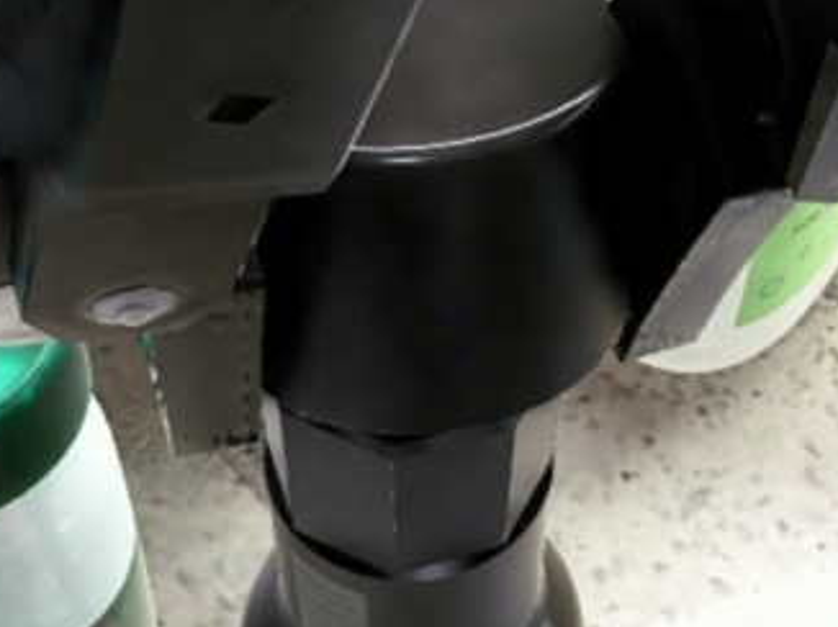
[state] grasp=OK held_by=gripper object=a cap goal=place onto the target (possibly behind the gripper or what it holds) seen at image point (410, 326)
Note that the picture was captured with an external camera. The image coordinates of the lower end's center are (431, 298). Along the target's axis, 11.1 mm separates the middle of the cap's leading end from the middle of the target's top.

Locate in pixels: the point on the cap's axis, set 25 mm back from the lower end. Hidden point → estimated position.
(411, 36)
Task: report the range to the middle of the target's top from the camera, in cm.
14.6 cm
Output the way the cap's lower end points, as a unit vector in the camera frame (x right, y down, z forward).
[-0.04, 0.75, 0.66]
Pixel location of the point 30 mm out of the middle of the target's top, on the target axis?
(409, 96)
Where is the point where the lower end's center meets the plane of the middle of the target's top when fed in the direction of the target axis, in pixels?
(430, 372)
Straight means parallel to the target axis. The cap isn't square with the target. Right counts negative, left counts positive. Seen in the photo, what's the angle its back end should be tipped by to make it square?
-3.9°
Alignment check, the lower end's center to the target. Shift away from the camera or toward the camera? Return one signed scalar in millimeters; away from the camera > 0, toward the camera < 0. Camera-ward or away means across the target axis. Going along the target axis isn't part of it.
5.1
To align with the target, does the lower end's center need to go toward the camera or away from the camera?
away
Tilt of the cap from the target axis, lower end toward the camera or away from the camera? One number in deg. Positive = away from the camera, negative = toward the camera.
-14.4
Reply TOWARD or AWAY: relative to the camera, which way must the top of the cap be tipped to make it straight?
TOWARD
